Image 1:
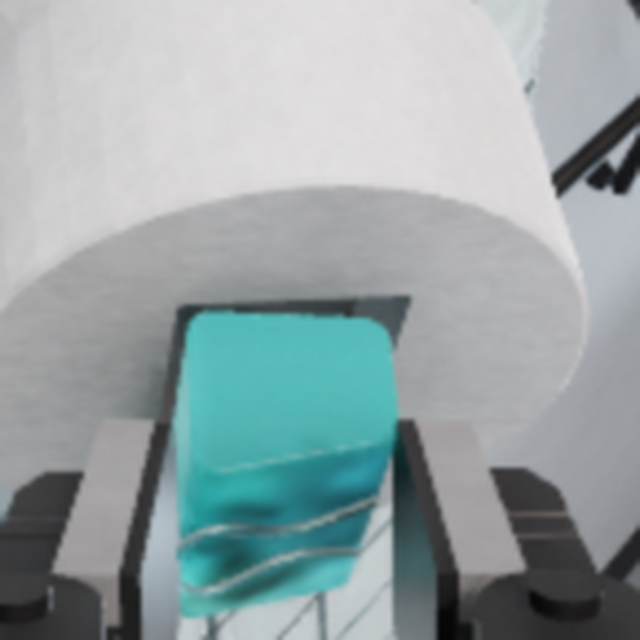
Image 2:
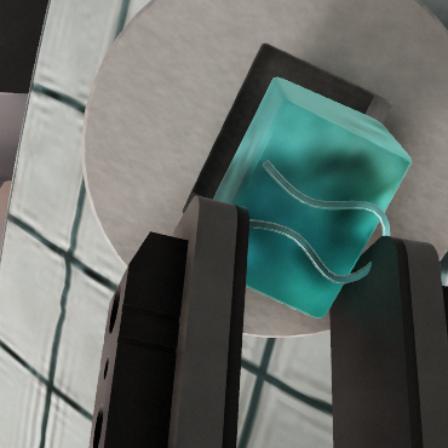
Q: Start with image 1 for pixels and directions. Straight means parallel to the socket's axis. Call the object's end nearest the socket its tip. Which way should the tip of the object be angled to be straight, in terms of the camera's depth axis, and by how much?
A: Toward the camera, 4.2°
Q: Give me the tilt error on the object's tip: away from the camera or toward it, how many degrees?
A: Away from the camera, 4.2°
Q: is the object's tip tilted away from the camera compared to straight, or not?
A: yes
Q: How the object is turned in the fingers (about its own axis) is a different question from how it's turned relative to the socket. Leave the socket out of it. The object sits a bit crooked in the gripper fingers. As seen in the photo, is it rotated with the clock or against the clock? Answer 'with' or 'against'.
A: with
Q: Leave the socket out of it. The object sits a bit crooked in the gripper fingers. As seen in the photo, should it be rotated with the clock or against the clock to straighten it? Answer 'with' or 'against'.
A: against
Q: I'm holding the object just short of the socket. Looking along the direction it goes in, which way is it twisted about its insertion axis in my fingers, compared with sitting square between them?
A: Clockwise
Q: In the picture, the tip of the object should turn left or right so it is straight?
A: left
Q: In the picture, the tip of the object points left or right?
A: right
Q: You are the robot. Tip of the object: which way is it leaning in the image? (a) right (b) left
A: a
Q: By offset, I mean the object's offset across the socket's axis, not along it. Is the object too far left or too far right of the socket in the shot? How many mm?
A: Left, 0.6 mm
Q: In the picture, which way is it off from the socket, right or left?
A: left
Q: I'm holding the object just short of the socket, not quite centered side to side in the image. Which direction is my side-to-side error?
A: Leftward.
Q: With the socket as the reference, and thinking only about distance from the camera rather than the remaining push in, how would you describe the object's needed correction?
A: Further from the camera
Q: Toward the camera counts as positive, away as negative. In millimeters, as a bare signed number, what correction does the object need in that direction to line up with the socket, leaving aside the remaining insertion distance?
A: -1.7
